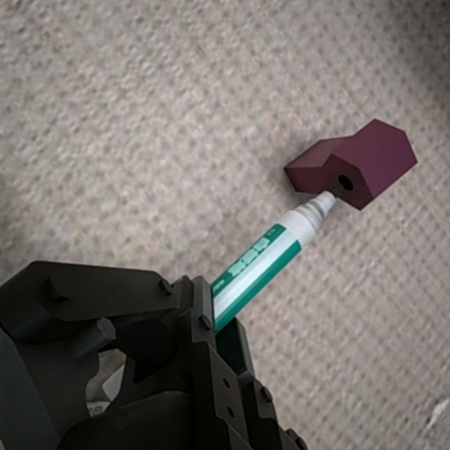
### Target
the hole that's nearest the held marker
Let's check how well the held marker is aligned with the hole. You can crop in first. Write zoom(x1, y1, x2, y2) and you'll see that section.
zoom(280, 150, 380, 250)
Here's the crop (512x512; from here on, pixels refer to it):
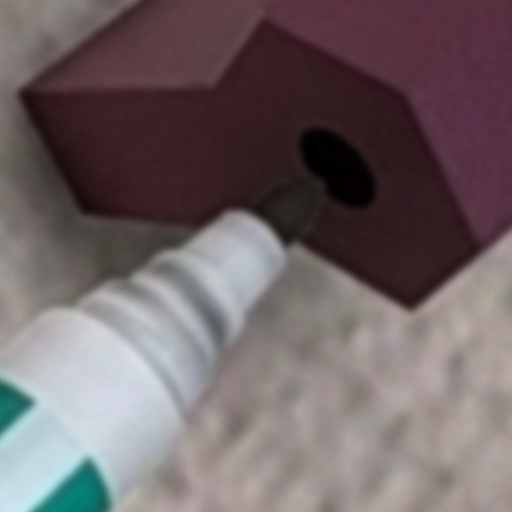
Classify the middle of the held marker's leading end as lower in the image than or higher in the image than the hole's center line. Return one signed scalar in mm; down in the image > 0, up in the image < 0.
-0.2
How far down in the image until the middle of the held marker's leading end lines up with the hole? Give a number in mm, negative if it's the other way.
0.2
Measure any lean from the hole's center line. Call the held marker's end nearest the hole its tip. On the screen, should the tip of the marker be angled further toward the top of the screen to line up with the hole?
No
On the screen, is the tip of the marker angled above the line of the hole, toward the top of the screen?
Yes
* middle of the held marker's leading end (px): (316, 181)
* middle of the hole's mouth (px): (337, 168)
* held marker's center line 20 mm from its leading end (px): (164, 327)
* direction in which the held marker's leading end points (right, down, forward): [0.72, -0.64, 0.27]
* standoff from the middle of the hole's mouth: 2.7 mm
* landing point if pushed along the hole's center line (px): (338, 164)
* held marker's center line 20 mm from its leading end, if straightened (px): (151, 314)
